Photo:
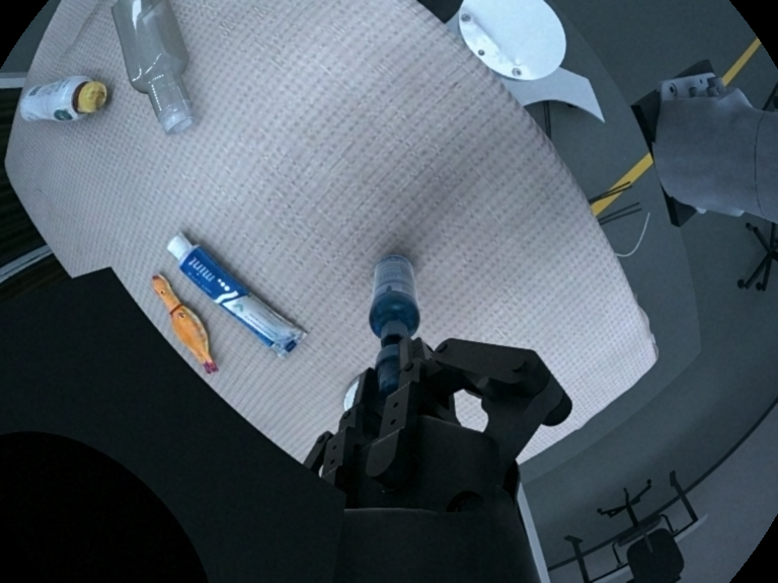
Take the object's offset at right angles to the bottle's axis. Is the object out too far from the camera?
Yes
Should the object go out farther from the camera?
No
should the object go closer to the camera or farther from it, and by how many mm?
closer to the camera, 1.6 mm
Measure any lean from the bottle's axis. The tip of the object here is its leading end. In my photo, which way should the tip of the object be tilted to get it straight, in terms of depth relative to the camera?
Toward the camera
